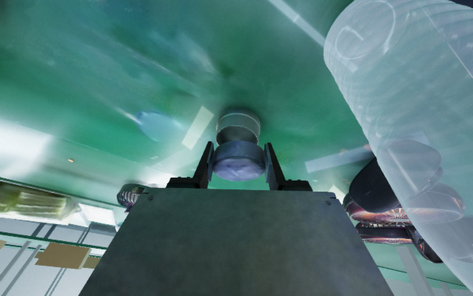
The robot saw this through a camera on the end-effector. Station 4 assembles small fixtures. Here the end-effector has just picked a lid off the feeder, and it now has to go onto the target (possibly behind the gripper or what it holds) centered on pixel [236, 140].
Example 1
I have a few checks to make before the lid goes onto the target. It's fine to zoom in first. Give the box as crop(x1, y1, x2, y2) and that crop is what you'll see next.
crop(180, 100, 280, 200)
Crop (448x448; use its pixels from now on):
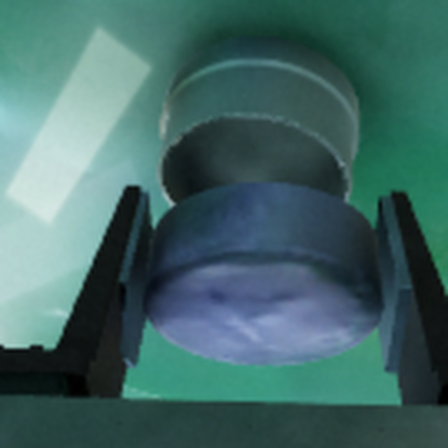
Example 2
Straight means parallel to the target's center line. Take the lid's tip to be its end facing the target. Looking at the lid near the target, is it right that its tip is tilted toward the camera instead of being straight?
Yes
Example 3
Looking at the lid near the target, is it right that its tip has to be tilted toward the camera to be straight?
No
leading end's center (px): [264, 252]
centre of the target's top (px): [253, 183]
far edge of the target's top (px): [248, 242]
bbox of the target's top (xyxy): [156, 111, 352, 242]
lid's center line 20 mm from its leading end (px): [262, 317]
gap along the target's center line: 25.4 mm
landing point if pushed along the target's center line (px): [270, 182]
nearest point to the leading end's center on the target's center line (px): [246, 252]
